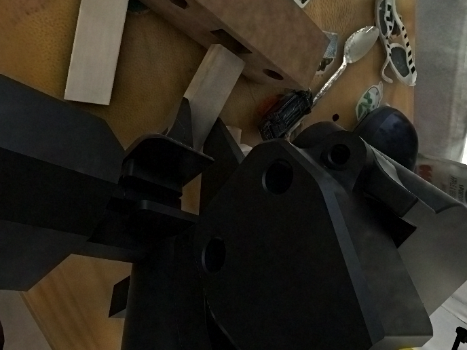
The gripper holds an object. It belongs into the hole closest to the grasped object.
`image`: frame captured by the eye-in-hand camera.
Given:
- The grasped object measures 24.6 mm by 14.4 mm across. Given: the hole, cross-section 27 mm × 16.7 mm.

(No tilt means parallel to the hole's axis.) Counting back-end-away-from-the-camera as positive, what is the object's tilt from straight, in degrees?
3 degrees
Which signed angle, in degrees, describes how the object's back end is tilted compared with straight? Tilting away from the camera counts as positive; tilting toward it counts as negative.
+3°
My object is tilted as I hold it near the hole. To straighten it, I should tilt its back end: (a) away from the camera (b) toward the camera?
b
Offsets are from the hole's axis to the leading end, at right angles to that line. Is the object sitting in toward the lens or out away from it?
out
